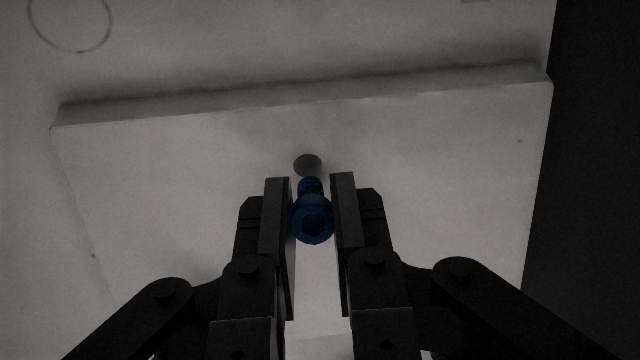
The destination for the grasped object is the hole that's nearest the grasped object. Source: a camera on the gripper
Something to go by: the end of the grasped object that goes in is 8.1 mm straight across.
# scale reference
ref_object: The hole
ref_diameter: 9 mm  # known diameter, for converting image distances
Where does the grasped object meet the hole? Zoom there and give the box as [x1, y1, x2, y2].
[210, 130, 360, 280]
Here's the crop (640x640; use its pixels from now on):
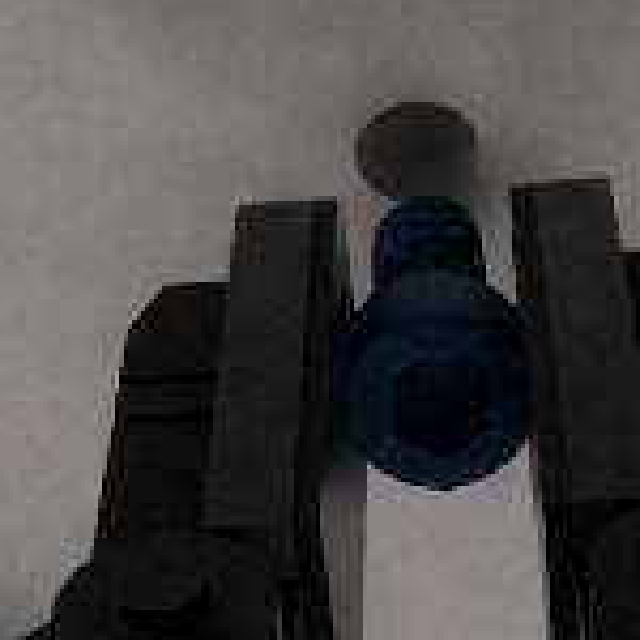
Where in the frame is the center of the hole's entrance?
x=417, y=153
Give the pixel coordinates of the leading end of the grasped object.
x=426, y=244
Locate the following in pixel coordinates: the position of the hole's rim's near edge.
x=413, y=103
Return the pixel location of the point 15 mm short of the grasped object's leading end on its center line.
x=433, y=324
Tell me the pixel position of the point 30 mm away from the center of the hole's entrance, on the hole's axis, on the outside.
x=440, y=425
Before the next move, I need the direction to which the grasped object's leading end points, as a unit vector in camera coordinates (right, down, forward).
[-0.05, -0.36, 0.93]
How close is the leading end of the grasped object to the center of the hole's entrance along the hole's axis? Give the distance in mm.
3.4 mm
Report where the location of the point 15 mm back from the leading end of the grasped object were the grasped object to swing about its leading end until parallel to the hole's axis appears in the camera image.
x=438, y=376
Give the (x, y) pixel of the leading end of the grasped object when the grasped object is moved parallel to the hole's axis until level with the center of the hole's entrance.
x=424, y=215
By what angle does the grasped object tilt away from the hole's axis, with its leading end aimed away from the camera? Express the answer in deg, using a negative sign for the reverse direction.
16.6
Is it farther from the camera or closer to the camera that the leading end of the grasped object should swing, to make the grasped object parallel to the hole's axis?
closer
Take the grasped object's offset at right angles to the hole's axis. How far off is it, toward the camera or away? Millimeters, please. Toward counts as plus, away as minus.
-5.8 mm
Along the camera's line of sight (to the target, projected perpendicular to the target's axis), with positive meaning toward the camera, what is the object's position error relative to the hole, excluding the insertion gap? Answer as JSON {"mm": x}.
{"mm": -5.8}
